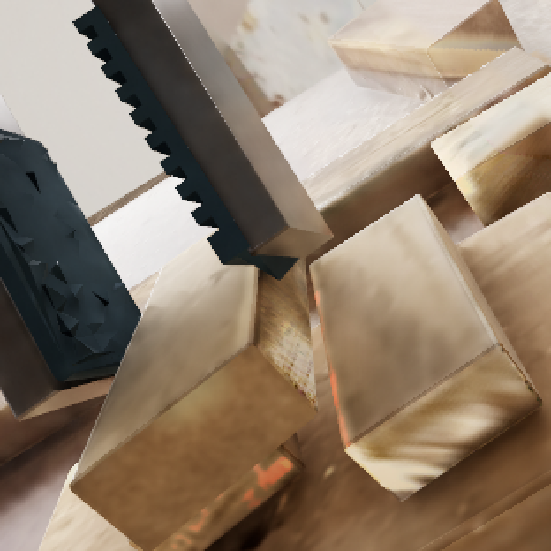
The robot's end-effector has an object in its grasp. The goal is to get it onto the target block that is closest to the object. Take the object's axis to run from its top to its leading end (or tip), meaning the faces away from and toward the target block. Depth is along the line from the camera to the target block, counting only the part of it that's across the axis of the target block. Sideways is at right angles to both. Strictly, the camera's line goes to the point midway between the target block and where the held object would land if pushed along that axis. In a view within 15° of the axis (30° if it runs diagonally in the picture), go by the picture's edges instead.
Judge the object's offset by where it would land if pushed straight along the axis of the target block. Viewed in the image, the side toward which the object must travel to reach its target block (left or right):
Right
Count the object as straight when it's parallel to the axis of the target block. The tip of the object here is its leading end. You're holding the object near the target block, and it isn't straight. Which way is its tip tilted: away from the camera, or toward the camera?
toward
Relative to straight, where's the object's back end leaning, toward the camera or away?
It's leaning away from the camera.
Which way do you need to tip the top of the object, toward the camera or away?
toward
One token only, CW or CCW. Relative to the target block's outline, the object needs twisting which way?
CW
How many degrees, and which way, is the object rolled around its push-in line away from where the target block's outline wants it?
2° counterclockwise.
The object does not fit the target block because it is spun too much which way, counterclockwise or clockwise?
counterclockwise
